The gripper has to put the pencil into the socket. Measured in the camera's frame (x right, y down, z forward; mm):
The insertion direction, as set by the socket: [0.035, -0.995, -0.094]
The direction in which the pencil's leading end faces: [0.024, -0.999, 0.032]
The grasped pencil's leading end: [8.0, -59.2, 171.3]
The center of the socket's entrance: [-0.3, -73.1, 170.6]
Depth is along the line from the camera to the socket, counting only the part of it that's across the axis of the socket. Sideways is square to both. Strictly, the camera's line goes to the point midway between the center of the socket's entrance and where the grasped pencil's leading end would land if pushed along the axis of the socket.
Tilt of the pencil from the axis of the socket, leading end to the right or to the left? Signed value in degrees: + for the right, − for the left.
-1
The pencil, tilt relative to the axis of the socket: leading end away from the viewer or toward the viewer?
Away
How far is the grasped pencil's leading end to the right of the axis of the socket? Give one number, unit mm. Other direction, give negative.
8.8
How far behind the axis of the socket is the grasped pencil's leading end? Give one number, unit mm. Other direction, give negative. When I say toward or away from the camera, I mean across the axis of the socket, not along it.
-0.5
